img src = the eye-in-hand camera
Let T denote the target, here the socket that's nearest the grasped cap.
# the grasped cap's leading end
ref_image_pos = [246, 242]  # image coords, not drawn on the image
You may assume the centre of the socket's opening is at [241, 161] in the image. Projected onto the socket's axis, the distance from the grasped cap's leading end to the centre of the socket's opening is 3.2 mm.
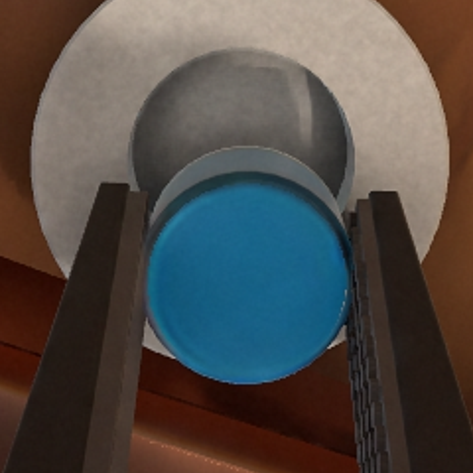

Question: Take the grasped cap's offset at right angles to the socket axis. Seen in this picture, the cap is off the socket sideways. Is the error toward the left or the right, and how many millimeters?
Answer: Toward the right, 1 mm
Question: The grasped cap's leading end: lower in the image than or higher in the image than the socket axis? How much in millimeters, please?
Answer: Lower, 13 mm
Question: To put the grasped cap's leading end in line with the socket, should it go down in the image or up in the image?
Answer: Up
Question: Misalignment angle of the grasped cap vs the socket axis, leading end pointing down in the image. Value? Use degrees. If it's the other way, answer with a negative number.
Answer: -4.0
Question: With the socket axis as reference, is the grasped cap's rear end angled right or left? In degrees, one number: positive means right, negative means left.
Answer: -1.0
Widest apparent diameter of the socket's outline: 229 px
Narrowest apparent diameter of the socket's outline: 225 px
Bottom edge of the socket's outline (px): [241, 275]
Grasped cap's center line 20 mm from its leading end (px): [247, 280]
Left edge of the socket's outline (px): [126, 162]
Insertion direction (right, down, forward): [-0.04, -0.02, 1.00]
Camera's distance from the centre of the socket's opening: 20.7 cm
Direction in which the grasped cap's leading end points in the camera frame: [-0.02, -0.09, 1.00]
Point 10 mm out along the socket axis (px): [242, 170]
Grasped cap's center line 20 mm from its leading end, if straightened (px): [249, 270]
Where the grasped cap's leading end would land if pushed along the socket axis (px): [245, 238]
